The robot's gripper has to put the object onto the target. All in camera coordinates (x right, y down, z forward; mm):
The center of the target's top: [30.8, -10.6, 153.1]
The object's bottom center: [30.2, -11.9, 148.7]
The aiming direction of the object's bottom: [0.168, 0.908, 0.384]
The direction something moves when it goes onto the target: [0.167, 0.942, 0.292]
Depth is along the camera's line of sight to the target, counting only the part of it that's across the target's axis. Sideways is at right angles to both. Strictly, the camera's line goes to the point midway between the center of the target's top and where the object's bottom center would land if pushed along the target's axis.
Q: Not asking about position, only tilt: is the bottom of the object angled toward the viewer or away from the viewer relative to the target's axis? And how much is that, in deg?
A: away, 5.6°
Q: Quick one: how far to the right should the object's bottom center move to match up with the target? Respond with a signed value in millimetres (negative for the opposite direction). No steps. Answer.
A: 0
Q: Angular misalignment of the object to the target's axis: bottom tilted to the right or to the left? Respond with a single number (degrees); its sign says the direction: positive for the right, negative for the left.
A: -0.8
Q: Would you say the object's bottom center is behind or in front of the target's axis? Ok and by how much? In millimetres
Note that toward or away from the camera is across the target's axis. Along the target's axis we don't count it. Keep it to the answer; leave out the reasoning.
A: in front, 4 mm
